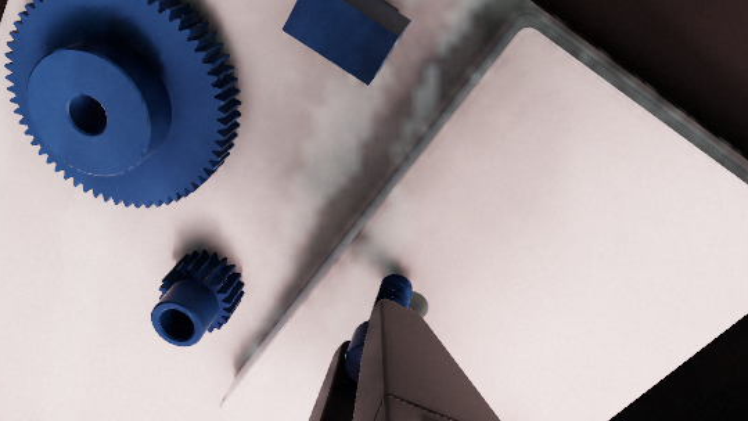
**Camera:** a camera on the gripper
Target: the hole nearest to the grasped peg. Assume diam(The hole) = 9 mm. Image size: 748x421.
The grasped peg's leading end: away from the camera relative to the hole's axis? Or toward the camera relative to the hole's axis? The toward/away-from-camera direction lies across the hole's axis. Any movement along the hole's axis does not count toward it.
Toward
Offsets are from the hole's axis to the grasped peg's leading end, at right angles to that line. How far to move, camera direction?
7 mm away from the camera.
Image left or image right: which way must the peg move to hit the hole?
Image right
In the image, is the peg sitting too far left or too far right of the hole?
Left
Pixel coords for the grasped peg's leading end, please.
(396,286)
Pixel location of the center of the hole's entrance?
(410,305)
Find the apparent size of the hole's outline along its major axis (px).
35
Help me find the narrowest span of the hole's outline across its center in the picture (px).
28
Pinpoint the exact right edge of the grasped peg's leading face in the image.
(412,291)
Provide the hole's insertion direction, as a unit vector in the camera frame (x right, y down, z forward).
[0.20, -0.37, 0.91]
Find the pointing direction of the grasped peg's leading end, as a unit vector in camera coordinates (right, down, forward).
[0.19, -0.37, 0.91]
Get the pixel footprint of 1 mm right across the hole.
3.9
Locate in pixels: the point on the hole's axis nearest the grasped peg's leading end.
(409,312)
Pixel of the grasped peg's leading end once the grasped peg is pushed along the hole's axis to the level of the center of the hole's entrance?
(398,280)
